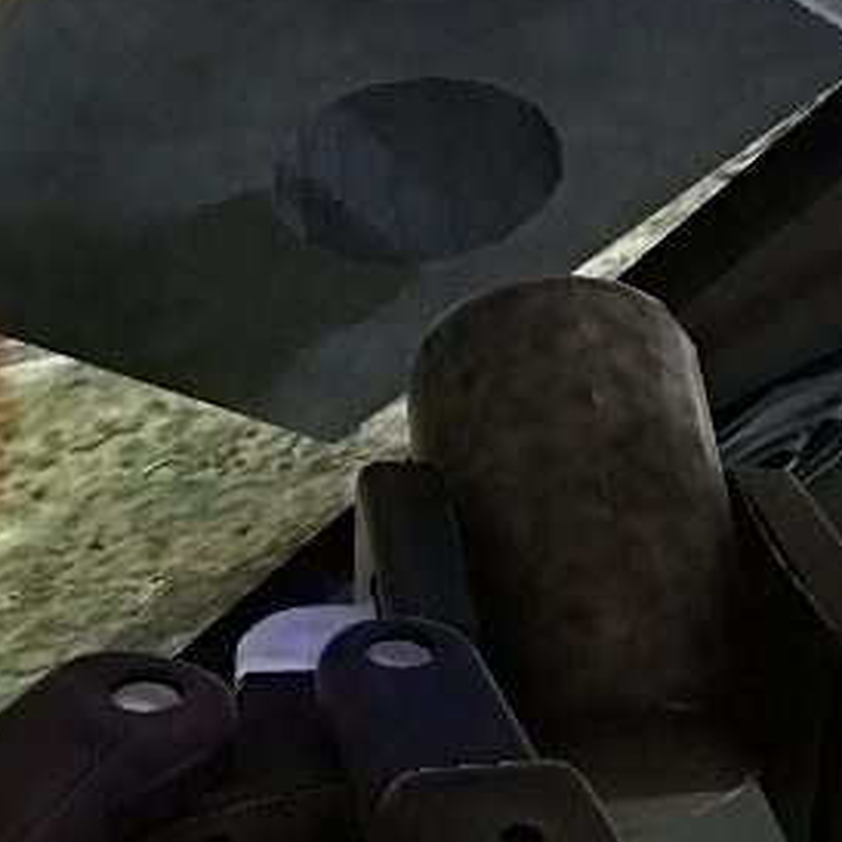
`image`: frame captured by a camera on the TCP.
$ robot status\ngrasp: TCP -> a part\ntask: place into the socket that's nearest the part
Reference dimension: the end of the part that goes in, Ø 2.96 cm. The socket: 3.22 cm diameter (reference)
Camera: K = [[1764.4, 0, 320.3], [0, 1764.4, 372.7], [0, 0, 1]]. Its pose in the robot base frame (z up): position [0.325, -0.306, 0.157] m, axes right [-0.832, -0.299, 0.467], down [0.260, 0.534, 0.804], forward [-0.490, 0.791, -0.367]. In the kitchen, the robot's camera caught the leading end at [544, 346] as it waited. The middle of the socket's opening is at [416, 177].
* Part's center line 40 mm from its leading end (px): [595, 705]
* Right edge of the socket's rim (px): [564, 153]
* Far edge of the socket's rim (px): [432, 262]
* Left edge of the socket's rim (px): [270, 199]
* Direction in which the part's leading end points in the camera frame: [-0.04, -0.82, 0.57]
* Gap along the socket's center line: 24 mm
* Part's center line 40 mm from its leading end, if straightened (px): [605, 712]
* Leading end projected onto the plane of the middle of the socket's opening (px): [515, 170]
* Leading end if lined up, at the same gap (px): [438, 354]
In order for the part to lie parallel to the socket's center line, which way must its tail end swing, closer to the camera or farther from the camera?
Farther
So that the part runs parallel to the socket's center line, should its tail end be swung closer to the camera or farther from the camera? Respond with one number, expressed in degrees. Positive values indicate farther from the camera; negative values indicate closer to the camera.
2
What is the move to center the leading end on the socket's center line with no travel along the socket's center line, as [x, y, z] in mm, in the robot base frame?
[9.5, 3.5, -4.4]
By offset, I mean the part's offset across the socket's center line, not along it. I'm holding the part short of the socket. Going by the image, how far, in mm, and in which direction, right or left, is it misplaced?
11 mm, right
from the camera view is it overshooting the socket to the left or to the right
to the right
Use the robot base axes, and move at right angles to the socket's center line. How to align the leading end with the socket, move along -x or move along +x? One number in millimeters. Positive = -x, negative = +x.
-9
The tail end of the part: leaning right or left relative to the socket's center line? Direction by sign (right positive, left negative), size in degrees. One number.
-1
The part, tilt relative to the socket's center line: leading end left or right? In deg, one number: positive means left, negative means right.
-1
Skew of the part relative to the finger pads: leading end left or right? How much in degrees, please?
Left, 2°
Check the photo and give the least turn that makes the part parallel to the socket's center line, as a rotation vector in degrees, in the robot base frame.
[-1, -2, 1]
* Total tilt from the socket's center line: 3°
